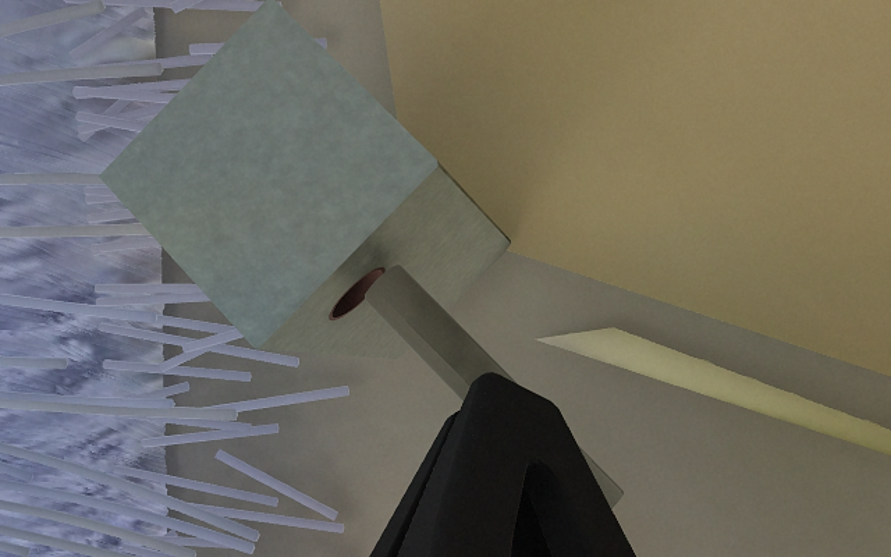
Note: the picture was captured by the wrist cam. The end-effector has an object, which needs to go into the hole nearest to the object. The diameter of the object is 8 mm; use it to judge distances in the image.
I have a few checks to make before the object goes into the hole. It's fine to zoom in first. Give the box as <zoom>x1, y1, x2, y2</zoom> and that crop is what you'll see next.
<zoom>270, 140, 540, 410</zoom>
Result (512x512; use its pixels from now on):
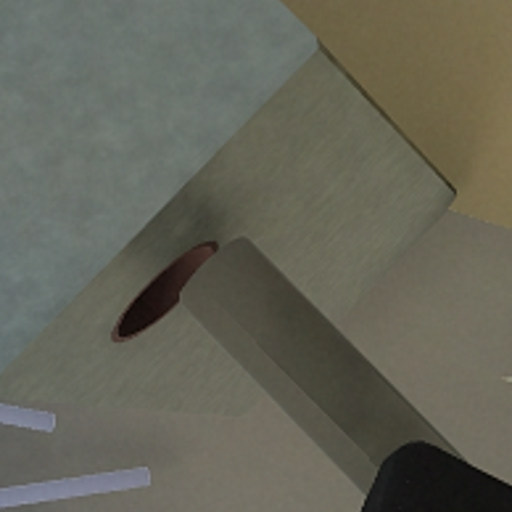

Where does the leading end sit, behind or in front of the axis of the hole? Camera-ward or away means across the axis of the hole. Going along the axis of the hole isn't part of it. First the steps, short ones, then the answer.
Leading end at x=211, y=268, hole at x=165, y=292
Gap along the axis ≈ 2.0 mm
Pushed straight in, it lands at x=195, y=252
Its miss has a component of 8.0 px toward the viewer
Scale that way ≈ 2.99 px/mm
Offset = 8.0 / 2.99 = 2.7 mm
Answer: in front

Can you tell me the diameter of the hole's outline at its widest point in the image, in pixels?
127 px

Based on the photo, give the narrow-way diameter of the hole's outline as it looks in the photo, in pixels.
32 px

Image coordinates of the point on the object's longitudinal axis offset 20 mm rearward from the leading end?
x=378, y=438

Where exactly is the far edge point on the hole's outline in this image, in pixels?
x=176, y=302

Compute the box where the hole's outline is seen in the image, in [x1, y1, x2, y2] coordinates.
[117, 246, 212, 337]

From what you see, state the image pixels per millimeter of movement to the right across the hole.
11.7

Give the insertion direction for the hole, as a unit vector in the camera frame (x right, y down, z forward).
[-0.69, -0.70, 0.20]

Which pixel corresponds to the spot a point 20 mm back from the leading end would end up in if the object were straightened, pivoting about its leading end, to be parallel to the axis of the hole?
x=375, y=440
